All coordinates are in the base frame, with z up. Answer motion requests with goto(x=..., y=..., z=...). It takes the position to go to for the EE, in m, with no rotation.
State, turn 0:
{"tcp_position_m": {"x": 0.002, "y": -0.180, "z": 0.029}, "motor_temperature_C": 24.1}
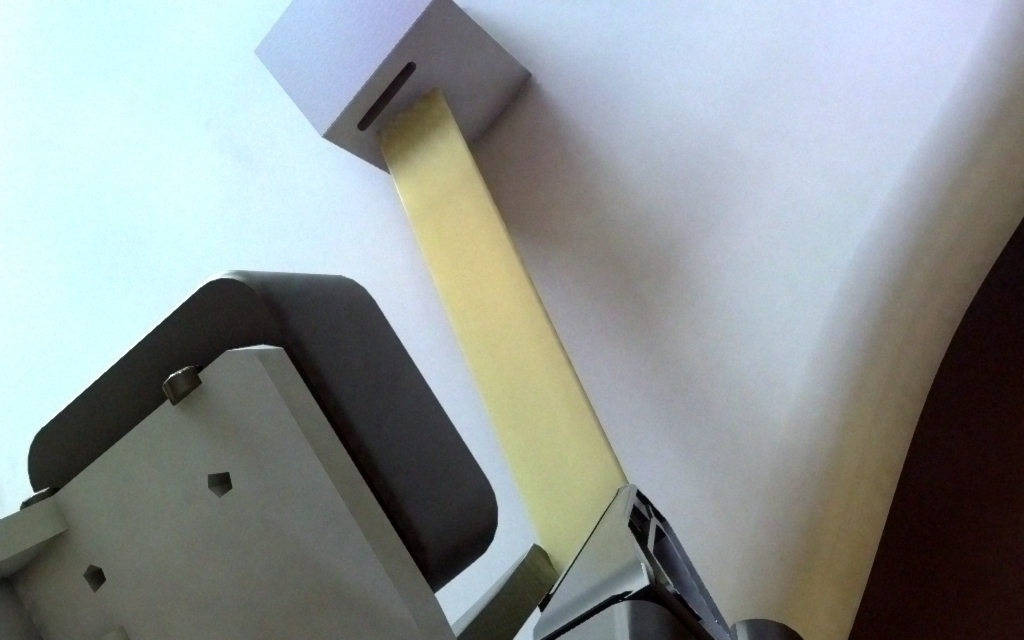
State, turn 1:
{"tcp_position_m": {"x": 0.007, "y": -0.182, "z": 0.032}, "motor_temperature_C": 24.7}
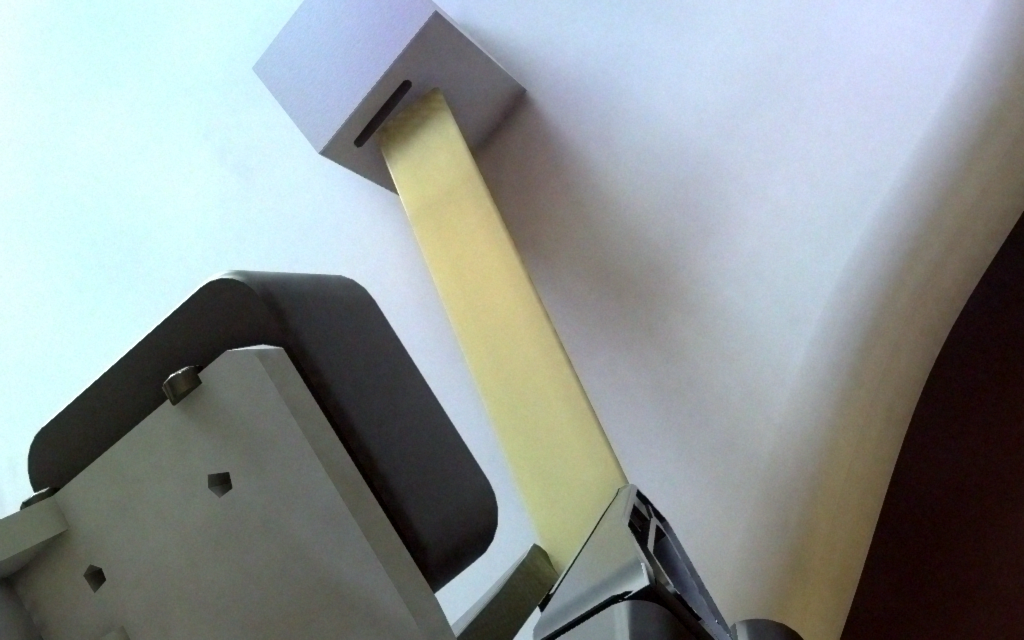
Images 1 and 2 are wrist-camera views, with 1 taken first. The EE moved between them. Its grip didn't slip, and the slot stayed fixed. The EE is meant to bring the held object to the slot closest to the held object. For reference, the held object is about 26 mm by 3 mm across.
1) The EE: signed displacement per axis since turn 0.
{"x": 0.005, "y": -0.002, "z": 0.003}
